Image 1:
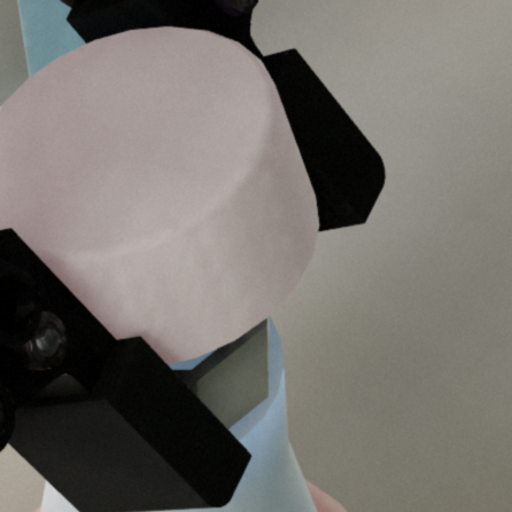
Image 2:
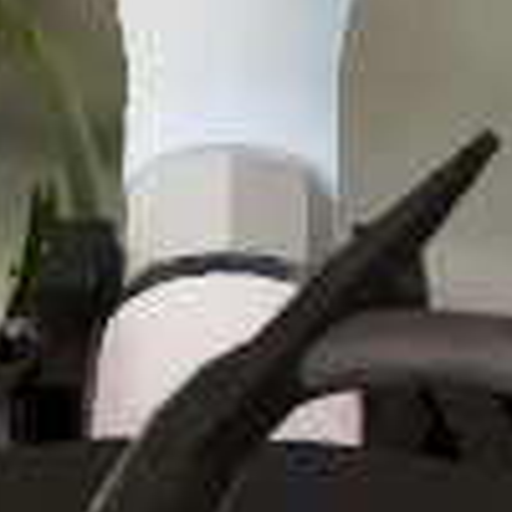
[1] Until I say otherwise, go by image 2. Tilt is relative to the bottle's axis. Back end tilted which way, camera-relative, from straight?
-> Toward the camera.
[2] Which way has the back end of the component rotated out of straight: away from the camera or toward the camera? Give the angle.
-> Toward the camera, 15°
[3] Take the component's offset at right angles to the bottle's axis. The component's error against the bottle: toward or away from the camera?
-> Away
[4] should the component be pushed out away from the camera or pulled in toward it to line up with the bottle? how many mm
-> pulled in toward the camera, 2 mm
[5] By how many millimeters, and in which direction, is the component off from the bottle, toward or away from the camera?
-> 2 mm away from the camera
